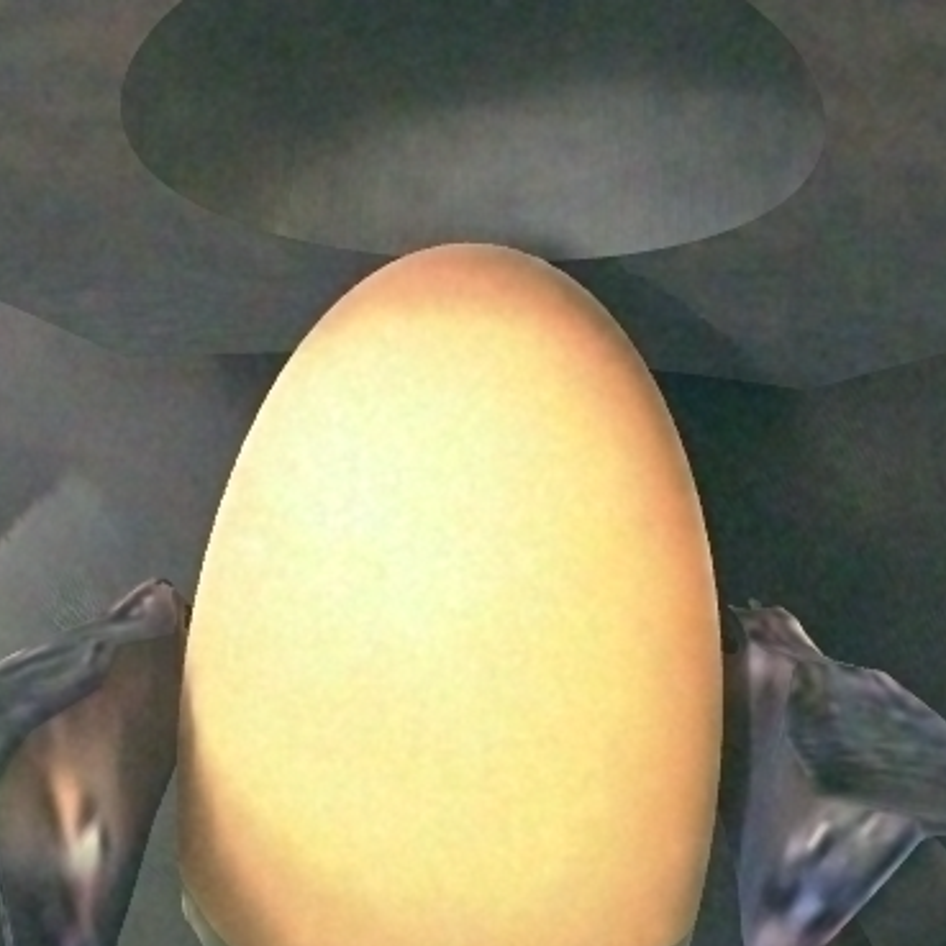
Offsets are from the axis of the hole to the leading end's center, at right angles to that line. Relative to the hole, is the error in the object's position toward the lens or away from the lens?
Away from the lens
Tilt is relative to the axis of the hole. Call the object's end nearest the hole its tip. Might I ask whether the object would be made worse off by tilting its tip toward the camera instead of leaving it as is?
Yes
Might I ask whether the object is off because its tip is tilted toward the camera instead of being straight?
Yes
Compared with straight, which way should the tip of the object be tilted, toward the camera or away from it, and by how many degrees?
Away from the camera, 2°
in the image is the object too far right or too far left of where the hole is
too far right
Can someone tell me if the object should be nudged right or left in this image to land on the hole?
It should be nudged left.
